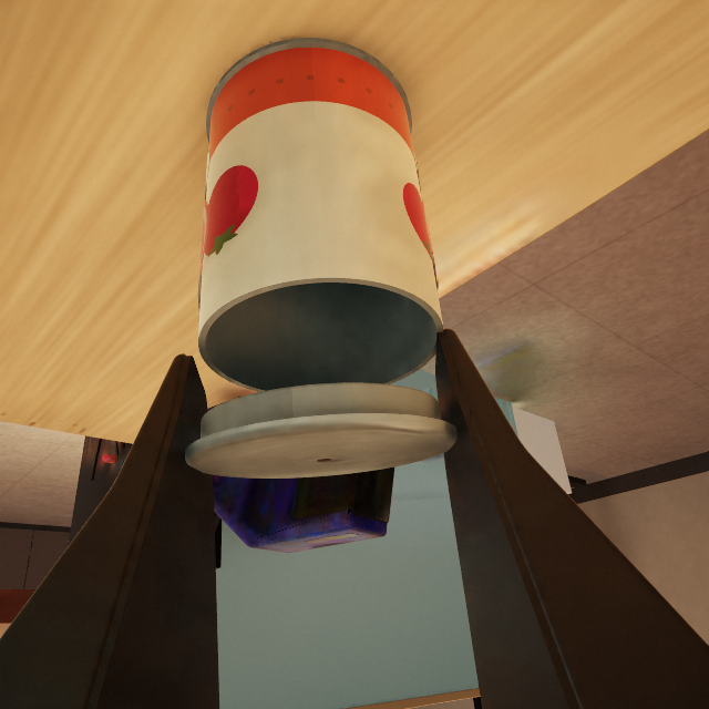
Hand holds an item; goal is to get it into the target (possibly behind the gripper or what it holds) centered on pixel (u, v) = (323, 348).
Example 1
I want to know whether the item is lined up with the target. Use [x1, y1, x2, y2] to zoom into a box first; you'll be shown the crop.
[90, 200, 500, 610]
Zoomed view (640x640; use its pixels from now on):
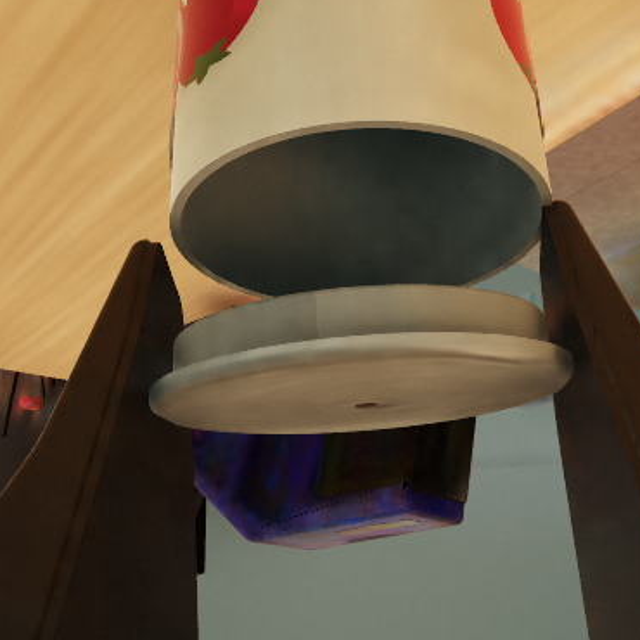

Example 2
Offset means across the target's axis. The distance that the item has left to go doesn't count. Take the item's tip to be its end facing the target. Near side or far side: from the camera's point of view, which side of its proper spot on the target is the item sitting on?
Far side

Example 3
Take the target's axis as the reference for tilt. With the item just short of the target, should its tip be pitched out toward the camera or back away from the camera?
Back away from the camera

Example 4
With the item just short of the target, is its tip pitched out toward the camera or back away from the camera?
Out toward the camera

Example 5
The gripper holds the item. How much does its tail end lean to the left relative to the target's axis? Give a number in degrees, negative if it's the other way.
-1
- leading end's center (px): (362, 338)
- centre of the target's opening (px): (364, 231)
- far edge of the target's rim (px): (367, 304)
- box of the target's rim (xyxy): [180, 127, 542, 304]
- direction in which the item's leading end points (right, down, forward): [-0.09, -0.94, 0.33]
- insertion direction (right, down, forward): [-0.08, -0.88, 0.46]
